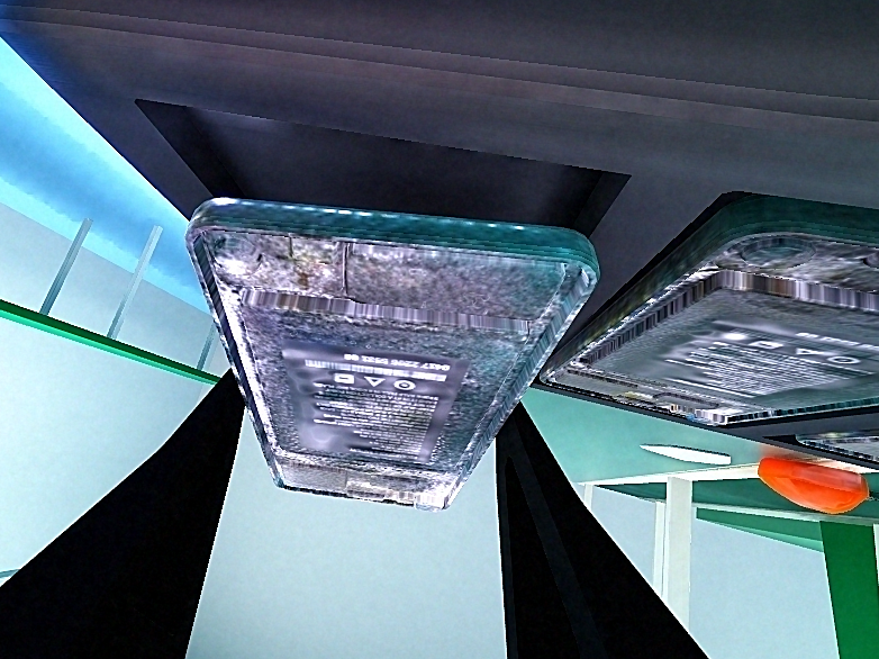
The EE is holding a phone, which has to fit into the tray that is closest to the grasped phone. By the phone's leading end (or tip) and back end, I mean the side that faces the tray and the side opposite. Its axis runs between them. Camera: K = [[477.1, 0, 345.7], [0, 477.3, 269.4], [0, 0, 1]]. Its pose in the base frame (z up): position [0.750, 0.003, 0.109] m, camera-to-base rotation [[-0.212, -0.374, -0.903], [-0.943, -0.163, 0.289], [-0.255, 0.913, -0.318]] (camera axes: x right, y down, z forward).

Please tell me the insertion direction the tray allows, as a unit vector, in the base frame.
[0.00, 0.00, -1.00]

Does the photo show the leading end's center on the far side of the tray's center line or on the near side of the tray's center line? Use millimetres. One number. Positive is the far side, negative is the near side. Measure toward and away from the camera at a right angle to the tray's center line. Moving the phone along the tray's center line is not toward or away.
-0.4

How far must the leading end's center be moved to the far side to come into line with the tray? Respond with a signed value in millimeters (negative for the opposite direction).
0.4

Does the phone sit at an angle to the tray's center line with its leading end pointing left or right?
left

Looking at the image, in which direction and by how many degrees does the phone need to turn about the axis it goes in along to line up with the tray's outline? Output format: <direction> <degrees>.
counterclockwise 6

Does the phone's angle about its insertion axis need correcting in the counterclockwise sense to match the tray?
Yes.

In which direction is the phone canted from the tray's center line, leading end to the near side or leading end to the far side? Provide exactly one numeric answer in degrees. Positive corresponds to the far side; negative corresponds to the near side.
20

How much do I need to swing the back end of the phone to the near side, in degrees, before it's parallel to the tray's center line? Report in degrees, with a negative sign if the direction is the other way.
-20
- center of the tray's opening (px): (395,296)
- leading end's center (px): (369,404)
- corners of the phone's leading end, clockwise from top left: (186,190), (607,227), (446,494), (279,472)
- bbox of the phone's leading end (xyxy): [186, 190, 607, 494]
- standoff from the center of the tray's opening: 36.2 mm
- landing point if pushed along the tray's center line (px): (395,296)
